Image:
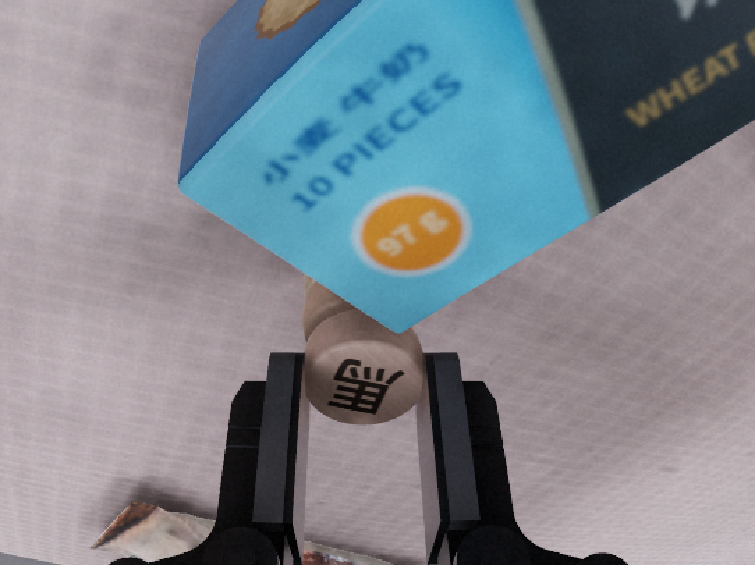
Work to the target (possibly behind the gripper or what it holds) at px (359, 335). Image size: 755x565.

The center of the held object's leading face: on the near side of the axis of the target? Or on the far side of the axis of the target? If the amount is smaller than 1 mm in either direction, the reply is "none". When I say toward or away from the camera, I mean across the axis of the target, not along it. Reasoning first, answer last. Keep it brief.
Leading end at [363, 351], target at [359, 335]
Gap along the axis ≈ 6.5 mm
Pushed straight on, it lands at [361, 328]
Its miss has a component of 7.6 px to the near side
Scale that way ≈ 2.92 px/mm
Offset = 7.6 / 2.92 = 2.6 mm
Final answer: Near side
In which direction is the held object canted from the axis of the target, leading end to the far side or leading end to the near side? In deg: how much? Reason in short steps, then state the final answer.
If it were straight, the held object would be seen about 52° from end-on
It's seen about 43° from end-on
Its back end leans 52 - 43 = 9° to the near side, so its leading end points to the far side
Final answer: Far side, 9°
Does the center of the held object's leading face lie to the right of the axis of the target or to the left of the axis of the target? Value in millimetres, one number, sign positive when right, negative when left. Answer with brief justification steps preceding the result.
Leading end at [363, 351], target at [359, 335]
Gap along the axis ≈ 6.5 mm
Pushed straight on, it lands at [361, 328]
Its miss has a component of 3.0 px right
Scale that way ≈ 4.58 px/mm
Offset = 3.0 / 4.58 = 0.7 mm
Final answer: 0.7
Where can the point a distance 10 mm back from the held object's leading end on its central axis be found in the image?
[363, 385]
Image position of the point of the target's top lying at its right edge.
[414, 333]
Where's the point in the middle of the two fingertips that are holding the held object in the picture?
[363, 405]
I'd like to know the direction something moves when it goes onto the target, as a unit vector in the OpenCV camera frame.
[-0.07, -0.80, 0.59]
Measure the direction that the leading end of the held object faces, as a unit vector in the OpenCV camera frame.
[-0.05, -0.69, 0.72]
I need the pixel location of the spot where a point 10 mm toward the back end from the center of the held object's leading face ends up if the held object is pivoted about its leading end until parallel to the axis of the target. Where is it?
[365, 391]
